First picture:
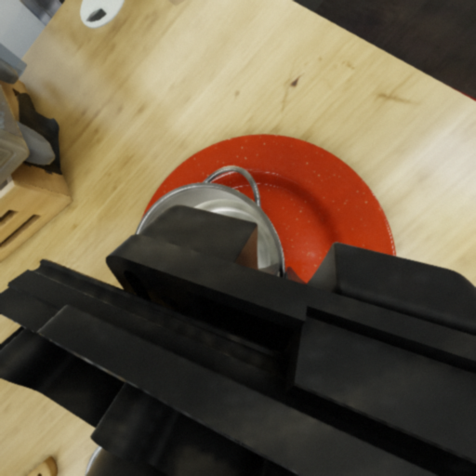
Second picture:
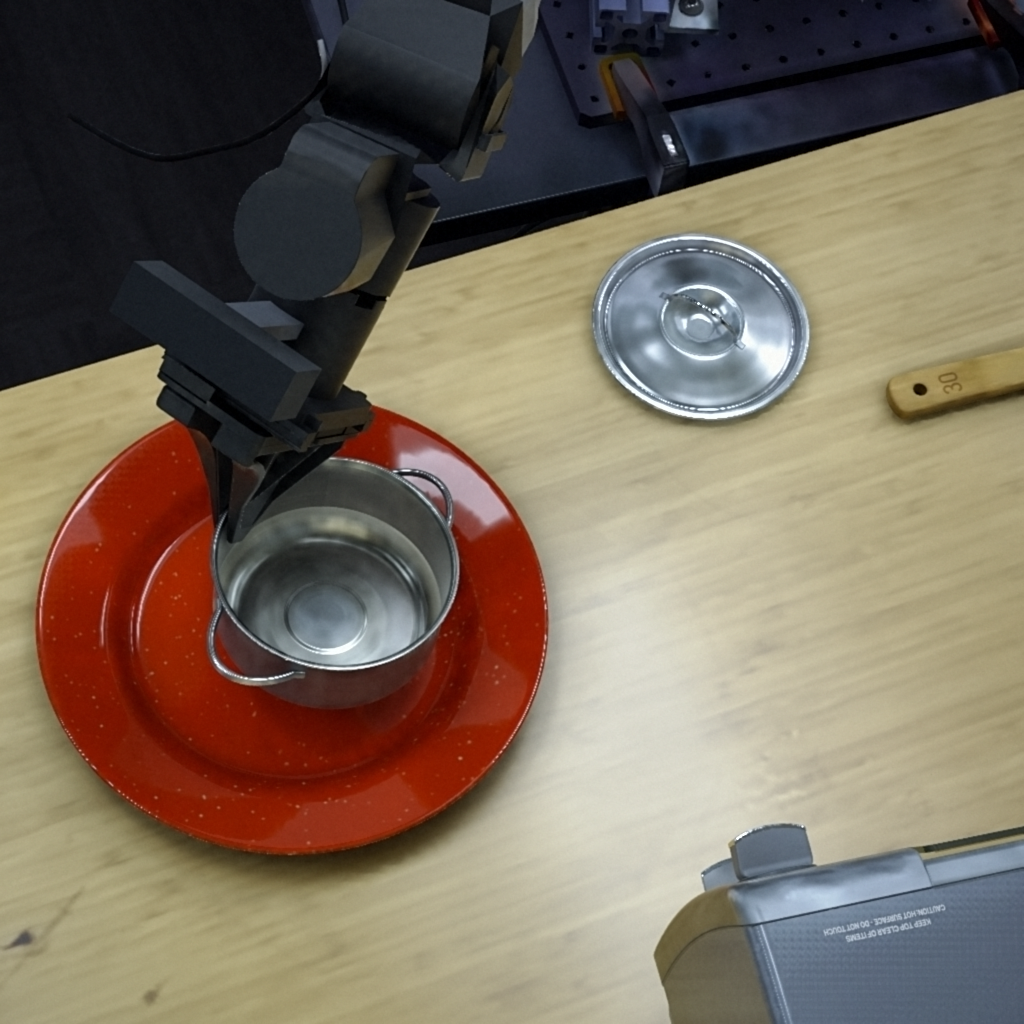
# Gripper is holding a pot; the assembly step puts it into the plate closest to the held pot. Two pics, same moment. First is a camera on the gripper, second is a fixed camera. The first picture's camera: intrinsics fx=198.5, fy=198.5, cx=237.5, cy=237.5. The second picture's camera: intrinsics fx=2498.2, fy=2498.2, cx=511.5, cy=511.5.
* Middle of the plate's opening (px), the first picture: (243, 260)
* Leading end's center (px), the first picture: (224, 260)
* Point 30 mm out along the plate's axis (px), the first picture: (235, 259)
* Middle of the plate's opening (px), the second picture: (293, 610)
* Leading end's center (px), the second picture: (325, 617)
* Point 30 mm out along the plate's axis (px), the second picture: (294, 583)
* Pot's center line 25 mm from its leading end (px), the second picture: (330, 592)
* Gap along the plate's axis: 5 mm
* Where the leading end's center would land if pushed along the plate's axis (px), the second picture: (325, 621)
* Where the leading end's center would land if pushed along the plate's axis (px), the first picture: (226, 260)
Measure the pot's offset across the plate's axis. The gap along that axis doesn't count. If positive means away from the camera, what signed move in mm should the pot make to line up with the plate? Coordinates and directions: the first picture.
-17 mm
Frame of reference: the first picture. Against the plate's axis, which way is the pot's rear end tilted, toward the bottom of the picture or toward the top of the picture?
Down
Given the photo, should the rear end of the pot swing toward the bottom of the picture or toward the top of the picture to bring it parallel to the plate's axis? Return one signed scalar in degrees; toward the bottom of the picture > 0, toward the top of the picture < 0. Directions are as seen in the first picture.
-6
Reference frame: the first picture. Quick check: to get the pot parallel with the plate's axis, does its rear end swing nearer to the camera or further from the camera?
Nearer
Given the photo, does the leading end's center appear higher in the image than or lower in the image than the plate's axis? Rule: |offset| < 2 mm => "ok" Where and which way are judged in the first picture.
ok
